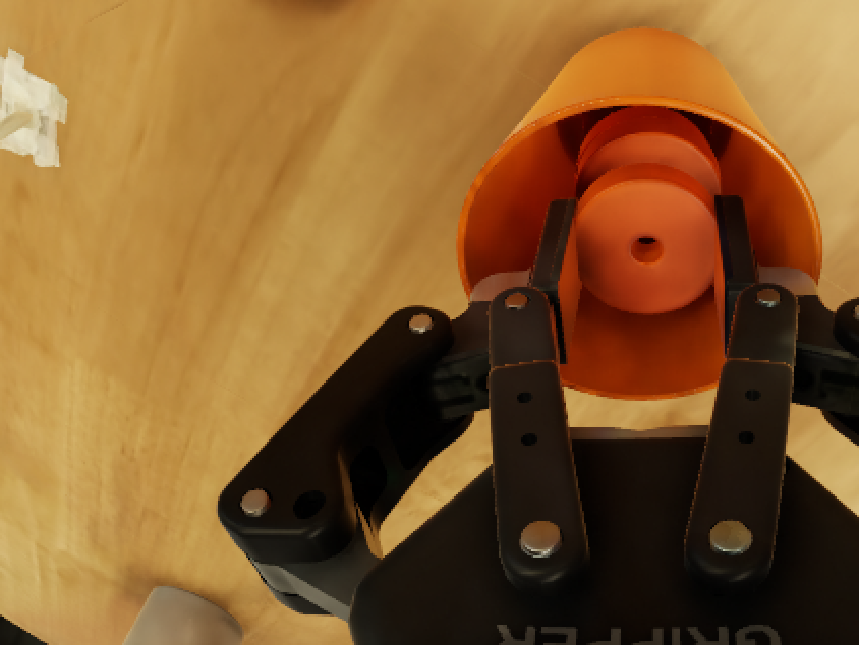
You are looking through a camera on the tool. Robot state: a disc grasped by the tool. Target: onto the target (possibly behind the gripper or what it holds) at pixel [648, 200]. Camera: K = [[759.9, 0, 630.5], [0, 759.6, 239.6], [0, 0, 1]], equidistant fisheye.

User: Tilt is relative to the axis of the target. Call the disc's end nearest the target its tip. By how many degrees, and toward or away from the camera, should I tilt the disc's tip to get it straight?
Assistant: 4 degrees, toward the camera.
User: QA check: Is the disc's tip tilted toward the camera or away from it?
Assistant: The tip is tilted 4° away from the camera.
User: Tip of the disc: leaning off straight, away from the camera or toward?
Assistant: Away
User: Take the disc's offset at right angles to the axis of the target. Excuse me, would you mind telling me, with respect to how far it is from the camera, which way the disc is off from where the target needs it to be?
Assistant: Too far from the camera
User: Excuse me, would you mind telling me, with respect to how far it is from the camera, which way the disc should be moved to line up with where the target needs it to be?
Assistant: Nearer the camera
